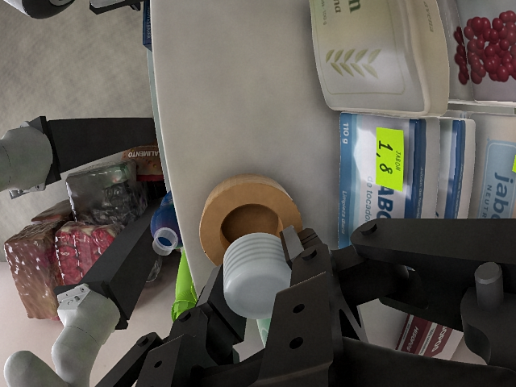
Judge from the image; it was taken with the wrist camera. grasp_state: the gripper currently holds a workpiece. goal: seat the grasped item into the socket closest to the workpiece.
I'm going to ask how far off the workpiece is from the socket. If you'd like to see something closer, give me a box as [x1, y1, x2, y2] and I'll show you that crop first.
[170, 160, 320, 310]
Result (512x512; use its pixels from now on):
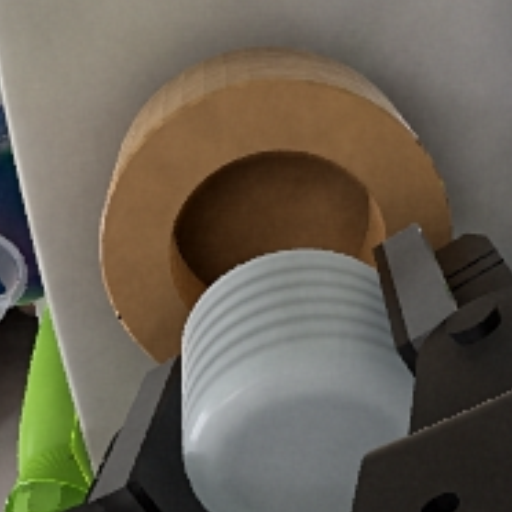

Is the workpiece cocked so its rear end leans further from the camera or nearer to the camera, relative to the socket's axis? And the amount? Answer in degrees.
Further, 5 deg

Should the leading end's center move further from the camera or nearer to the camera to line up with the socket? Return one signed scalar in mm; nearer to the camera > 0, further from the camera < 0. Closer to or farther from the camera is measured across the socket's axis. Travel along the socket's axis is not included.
7.0

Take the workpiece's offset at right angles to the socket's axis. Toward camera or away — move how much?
7.0 mm toward the camera.

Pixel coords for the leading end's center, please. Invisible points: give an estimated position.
x=298, y=349

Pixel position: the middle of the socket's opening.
x=278, y=254

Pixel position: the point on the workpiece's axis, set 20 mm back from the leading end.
x=316, y=452

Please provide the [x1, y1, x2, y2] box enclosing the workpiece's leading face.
[181, 248, 411, 435]

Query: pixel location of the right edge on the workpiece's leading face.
x=412, y=326

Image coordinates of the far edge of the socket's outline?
x=296, y=347

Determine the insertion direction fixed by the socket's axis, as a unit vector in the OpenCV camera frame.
[-0.10, -0.28, 0.96]

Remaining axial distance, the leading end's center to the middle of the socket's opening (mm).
14.6 mm

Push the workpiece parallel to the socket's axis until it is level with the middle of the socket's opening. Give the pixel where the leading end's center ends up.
x=287, y=297
